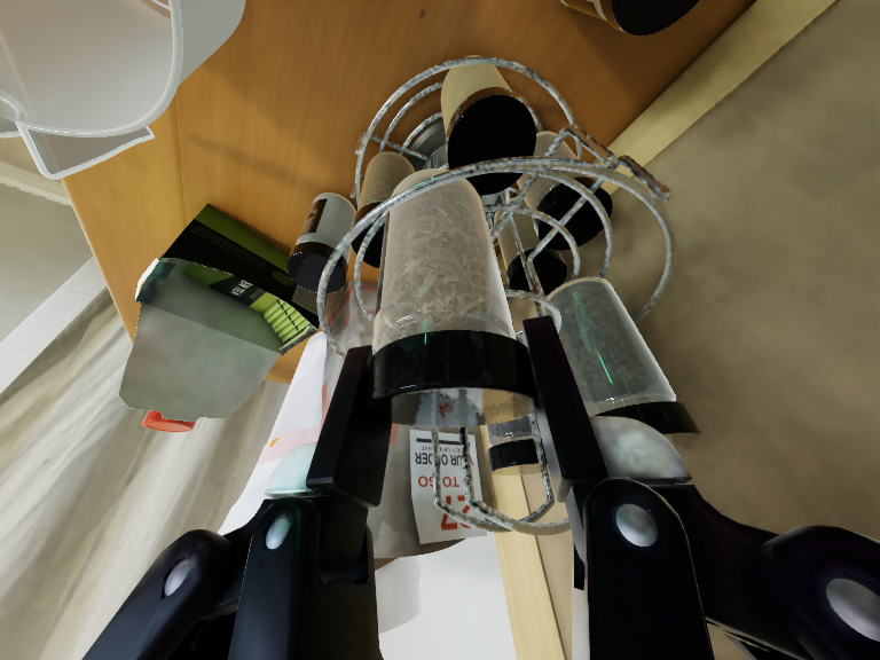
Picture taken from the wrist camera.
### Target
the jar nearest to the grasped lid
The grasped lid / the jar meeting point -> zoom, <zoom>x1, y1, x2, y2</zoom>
<zoom>270, 230, 520, 480</zoom>
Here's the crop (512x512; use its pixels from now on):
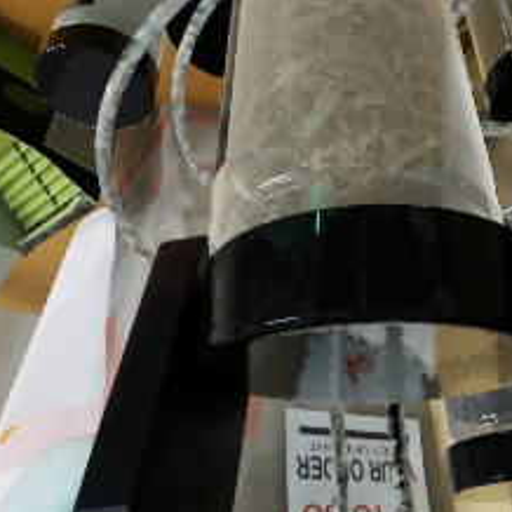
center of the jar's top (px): (357, 260)
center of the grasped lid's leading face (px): (370, 281)
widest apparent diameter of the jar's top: 295 px
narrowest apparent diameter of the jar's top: 150 px
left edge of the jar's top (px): (212, 271)
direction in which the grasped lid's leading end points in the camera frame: [-0.02, -0.87, 0.49]
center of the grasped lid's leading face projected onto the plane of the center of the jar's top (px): (368, 260)
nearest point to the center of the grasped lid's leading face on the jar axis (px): (359, 282)

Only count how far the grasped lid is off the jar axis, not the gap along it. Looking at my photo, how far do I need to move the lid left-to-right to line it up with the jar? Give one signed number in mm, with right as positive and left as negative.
-2 mm

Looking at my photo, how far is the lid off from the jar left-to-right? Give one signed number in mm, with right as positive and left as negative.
+2 mm

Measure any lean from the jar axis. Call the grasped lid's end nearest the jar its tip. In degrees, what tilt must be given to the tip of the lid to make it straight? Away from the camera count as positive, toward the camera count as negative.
+6°

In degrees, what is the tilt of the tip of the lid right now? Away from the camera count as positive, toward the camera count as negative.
-6°
